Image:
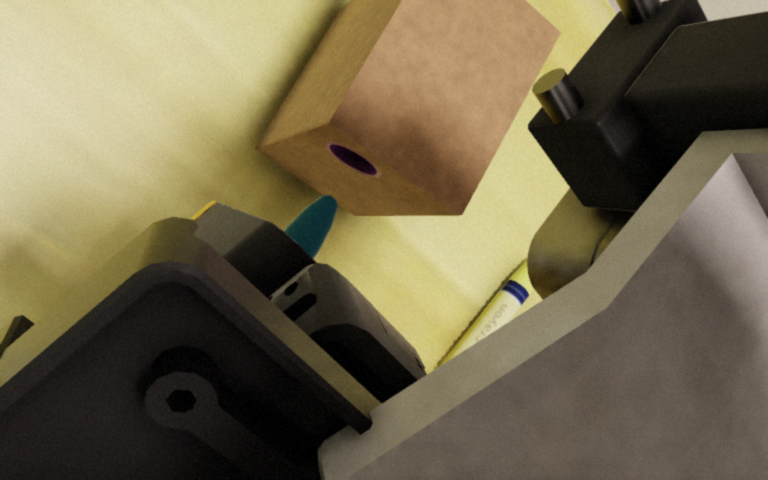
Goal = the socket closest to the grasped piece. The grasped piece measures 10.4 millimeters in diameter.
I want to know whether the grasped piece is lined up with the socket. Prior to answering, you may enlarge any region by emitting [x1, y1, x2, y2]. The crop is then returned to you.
[260, 110, 400, 250]
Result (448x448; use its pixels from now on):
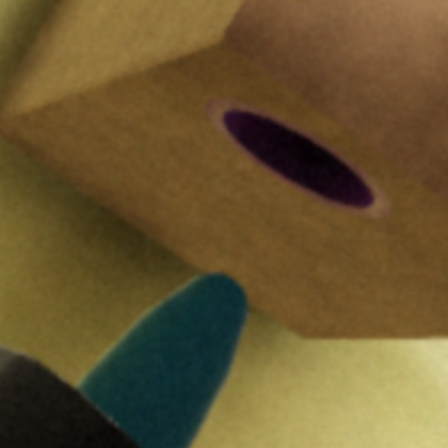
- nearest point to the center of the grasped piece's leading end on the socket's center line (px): (225, 283)
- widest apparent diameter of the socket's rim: 174 px
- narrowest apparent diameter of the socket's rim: 45 px
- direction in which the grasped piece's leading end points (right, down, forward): [0.52, -0.77, 0.38]
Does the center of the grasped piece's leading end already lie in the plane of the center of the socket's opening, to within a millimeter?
no
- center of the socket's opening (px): (298, 159)
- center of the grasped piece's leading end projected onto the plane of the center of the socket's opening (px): (302, 161)
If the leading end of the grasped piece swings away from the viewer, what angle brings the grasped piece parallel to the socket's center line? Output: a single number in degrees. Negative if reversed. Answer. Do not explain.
-12
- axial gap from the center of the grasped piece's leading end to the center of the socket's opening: 0.0118 m
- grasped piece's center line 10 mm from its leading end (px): (159, 381)
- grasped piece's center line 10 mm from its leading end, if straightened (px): (166, 393)
